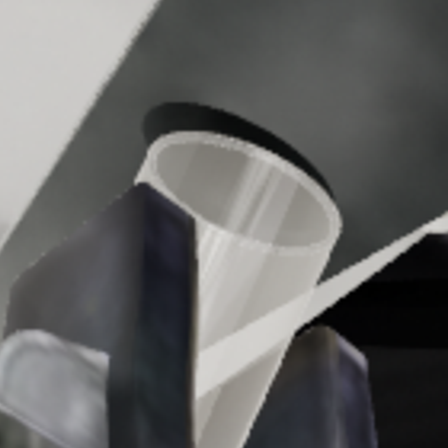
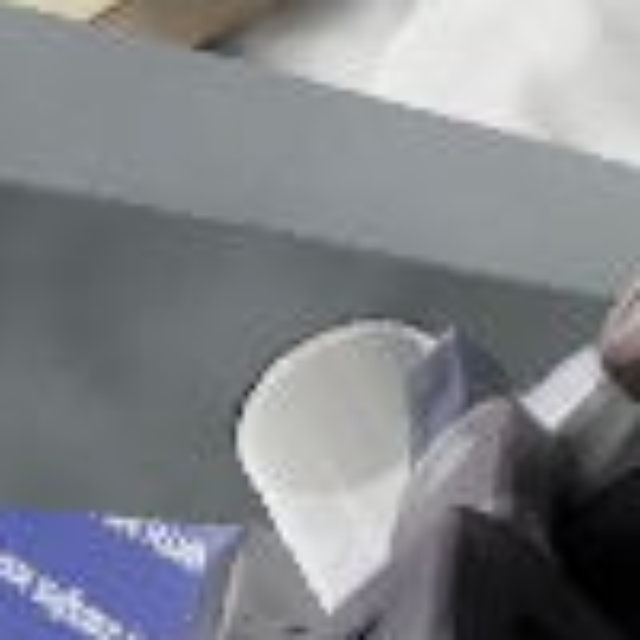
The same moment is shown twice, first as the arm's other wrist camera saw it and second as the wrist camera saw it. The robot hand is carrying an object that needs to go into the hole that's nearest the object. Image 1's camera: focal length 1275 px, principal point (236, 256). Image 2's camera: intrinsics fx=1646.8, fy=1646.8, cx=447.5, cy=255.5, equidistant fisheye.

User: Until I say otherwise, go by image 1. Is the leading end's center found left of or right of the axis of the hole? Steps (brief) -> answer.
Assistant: Leading end at (243, 193), hole at (237, 170)
Gap along the axis ≈ 2.9 mm
Pushed straight in, it lands at (254, 173)
Its miss has a component of 16.2 px right
Scale that way ≈ 8.49 px/mm
Offset = 16.2 / 8.49 = 1.9 mm
Answer: Right
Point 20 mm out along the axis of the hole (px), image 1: (161, 312)
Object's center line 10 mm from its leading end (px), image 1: (211, 265)
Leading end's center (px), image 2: (348, 414)
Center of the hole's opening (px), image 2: (344, 409)
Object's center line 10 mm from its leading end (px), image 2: (383, 476)
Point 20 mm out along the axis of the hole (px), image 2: (418, 542)
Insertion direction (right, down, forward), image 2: [-0.41, -0.60, 0.69]
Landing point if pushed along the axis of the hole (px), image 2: (337, 396)
